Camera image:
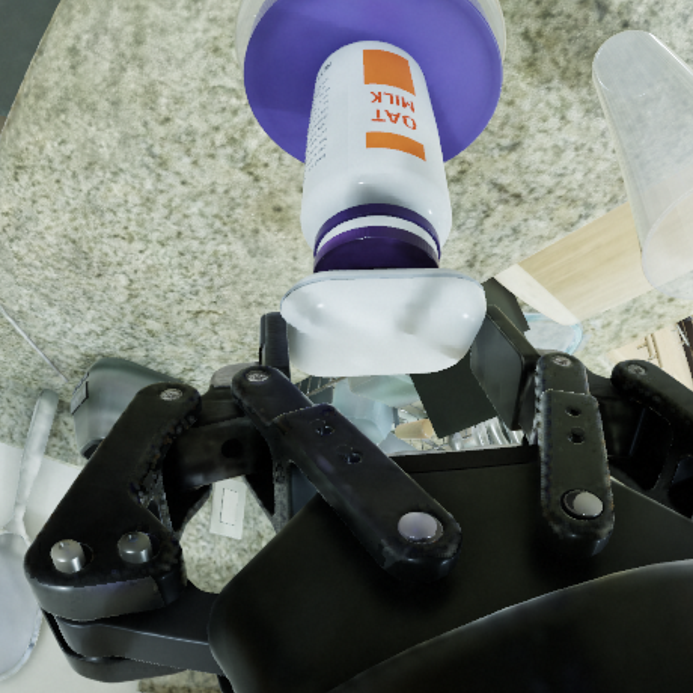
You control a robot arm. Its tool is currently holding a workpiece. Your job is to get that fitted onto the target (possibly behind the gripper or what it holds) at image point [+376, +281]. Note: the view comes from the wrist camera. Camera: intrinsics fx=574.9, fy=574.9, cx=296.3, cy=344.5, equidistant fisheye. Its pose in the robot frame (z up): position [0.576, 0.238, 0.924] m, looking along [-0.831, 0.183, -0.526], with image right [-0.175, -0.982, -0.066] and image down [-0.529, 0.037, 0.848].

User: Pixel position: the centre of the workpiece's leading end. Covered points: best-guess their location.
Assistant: [378, 299]
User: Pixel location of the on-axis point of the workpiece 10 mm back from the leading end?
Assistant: [382, 328]
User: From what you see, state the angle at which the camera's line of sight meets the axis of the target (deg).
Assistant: 52°
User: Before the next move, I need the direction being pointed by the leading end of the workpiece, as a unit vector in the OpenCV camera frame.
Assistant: [-0.04, -0.88, 0.48]
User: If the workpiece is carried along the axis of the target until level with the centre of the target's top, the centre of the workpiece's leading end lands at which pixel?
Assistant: [378, 291]
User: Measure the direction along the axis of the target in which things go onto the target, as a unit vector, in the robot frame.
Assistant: [0.00, 0.00, -1.00]
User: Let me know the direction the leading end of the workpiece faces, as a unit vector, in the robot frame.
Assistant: [0.07, 0.09, -0.99]
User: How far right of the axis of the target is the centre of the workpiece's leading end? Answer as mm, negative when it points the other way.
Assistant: 0.5
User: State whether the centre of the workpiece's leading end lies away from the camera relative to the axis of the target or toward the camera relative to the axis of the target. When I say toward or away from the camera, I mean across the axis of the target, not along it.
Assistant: Away
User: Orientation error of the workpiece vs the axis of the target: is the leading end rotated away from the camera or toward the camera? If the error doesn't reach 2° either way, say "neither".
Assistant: Toward
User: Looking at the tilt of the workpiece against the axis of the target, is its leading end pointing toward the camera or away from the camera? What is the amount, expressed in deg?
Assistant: Toward, 4°
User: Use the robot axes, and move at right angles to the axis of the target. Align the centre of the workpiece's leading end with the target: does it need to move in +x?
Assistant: Yes
